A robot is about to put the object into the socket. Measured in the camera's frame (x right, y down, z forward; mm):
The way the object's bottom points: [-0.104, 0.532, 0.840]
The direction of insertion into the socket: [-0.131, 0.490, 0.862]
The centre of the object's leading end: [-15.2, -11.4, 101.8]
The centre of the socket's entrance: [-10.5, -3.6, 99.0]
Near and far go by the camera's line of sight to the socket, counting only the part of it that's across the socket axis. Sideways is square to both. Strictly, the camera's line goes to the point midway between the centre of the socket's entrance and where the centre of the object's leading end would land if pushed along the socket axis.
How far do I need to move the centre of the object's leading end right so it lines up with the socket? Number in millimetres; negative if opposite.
5
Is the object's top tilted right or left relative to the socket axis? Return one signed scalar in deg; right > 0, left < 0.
-1
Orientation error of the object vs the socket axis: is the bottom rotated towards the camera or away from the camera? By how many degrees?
towards, 3 degrees
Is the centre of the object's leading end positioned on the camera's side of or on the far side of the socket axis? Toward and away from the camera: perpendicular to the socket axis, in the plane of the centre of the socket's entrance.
far side
